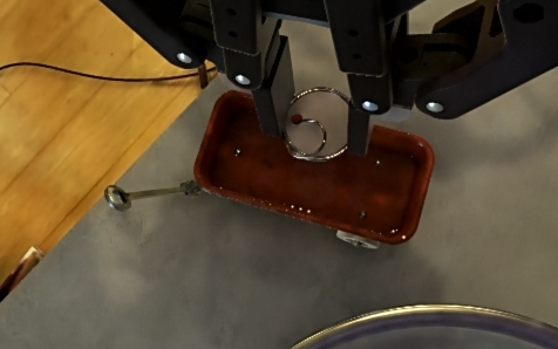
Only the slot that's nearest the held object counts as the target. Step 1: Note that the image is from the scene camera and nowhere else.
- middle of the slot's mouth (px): (312, 163)
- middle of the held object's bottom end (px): (317, 126)
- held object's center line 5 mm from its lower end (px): (317, 120)
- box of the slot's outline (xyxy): [194, 90, 432, 242]
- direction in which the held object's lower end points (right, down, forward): [0.12, 0.29, 0.95]

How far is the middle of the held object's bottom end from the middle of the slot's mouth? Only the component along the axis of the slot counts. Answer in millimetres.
Unclear from nearly end-on: roughly 9 to 34 mm. A look from the side would help.
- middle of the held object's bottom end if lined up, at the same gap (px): (313, 145)
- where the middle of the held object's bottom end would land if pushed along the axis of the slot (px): (316, 145)

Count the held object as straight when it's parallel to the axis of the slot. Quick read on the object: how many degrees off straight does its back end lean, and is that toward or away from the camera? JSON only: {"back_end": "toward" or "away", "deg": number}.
{"back_end": "away", "deg": 7}

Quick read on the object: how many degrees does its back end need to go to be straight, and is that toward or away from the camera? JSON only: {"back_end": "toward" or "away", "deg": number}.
{"back_end": "toward", "deg": 7}

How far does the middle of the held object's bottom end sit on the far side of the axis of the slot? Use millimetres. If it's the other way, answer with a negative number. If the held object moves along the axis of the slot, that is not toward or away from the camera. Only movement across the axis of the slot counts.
8
